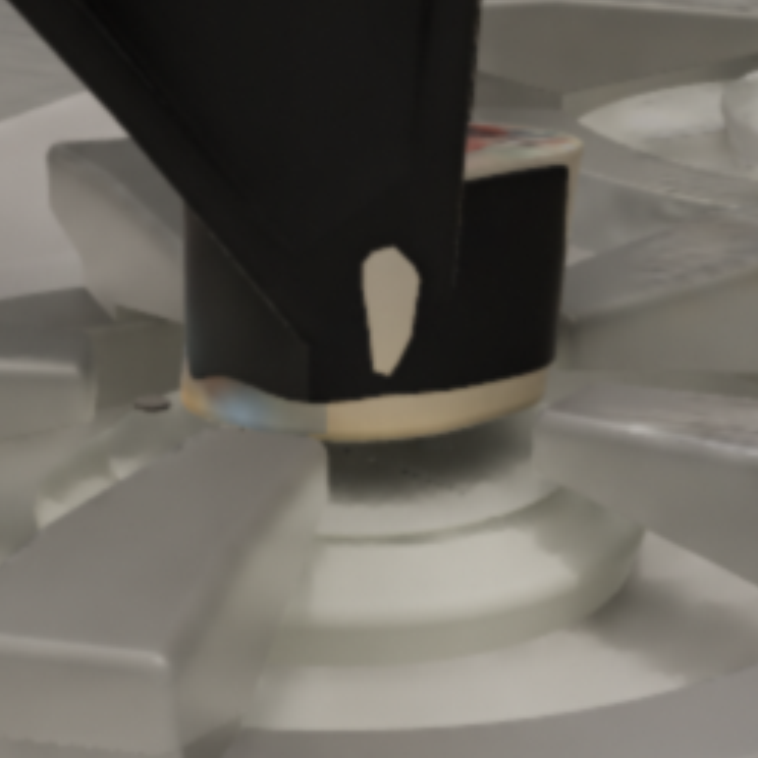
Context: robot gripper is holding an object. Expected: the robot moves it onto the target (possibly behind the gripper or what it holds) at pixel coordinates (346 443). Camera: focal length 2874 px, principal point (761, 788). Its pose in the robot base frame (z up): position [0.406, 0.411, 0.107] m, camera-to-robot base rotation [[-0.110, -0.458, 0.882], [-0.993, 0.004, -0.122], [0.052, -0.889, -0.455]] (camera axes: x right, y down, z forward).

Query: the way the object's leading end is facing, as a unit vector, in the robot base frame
[-0.13, -0.05, -0.99]

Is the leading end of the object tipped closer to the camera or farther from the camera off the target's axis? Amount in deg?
closer, 7°

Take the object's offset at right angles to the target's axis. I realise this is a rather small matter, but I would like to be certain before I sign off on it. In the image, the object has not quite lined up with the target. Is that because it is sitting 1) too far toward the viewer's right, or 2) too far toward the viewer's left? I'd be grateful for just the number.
1

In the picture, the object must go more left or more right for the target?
More left

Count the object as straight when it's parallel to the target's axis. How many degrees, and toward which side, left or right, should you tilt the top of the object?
3 degrees, right

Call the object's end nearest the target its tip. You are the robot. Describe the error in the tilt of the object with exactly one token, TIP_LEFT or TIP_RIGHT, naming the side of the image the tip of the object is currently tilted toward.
TIP_RIGHT

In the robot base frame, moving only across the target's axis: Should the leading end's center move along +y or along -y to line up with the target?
+y

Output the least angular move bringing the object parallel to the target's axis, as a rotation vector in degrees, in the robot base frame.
[3, -7, 0]

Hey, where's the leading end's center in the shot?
(365, 405)

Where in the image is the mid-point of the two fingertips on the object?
(406, 307)

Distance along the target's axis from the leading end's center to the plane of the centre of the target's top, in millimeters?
4.0 mm

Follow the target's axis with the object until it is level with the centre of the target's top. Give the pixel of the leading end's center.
(366, 447)
